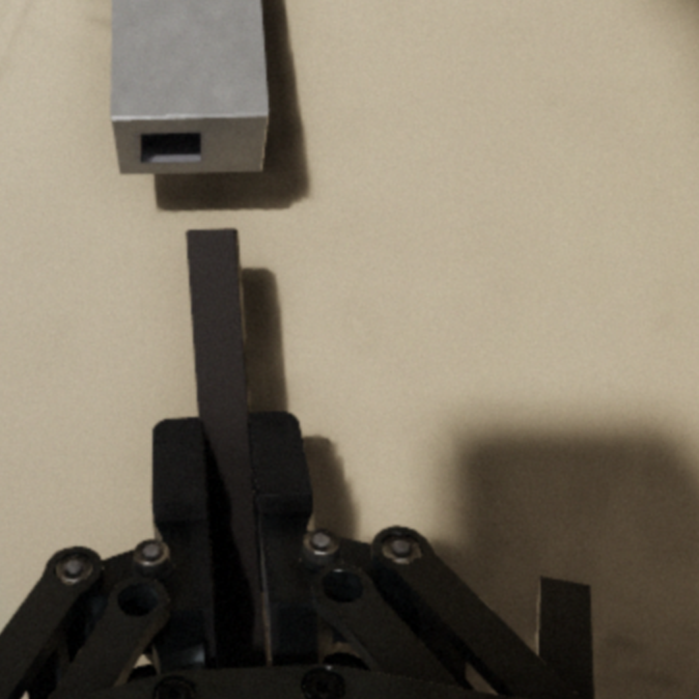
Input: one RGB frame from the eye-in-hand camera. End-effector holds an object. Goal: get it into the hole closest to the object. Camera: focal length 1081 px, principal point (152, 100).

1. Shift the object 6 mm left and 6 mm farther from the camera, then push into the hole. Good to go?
Not yet. That move goes the wrong way. Tilt the object's back end 21° closer to the camera, pivoting on its leading end. Turn it 6° clockwise, as seen from its back end. Shift the object 6 mm left and 6 mm closer to the camera. Then guide it straight in.
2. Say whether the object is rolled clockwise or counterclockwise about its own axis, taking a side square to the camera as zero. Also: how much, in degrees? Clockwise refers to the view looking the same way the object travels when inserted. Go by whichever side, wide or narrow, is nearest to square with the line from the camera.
5° counterclockwise
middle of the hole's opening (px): (170, 148)
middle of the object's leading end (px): (212, 229)
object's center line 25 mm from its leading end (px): (221, 389)
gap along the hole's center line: 11 mm
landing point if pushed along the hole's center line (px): (209, 164)
